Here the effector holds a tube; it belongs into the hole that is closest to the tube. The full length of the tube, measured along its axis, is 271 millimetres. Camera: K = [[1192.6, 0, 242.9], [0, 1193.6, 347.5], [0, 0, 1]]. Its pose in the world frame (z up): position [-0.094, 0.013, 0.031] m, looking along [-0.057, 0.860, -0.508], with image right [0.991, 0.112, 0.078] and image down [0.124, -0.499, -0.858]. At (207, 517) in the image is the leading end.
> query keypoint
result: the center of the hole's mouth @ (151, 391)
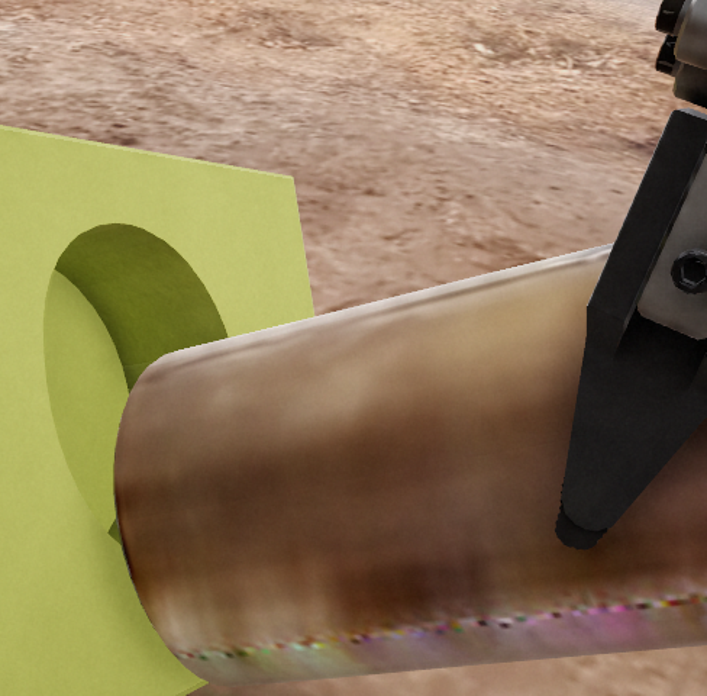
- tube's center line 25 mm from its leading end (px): (320, 499)
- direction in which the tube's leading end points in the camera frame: [-0.85, 0.20, 0.49]
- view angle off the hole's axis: 55 degrees
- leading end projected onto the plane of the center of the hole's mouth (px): (187, 519)
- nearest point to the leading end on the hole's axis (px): (170, 387)
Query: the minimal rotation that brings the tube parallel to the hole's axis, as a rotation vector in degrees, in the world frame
[1, 2, -1]
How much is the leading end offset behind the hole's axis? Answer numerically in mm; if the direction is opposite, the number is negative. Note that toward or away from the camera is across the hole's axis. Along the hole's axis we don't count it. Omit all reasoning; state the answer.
+7.1
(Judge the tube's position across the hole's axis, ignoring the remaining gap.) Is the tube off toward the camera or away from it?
away
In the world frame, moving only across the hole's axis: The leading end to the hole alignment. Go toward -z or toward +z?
+z
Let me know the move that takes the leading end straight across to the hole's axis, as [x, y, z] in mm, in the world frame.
[-9.7, 8.3, 23.2]
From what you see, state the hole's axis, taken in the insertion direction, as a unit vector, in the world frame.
[-0.85, 0.26, -0.45]
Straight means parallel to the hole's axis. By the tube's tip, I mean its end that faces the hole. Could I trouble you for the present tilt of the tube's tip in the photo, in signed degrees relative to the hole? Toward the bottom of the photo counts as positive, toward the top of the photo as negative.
+3°
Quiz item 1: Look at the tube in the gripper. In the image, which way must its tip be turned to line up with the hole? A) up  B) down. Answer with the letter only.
A
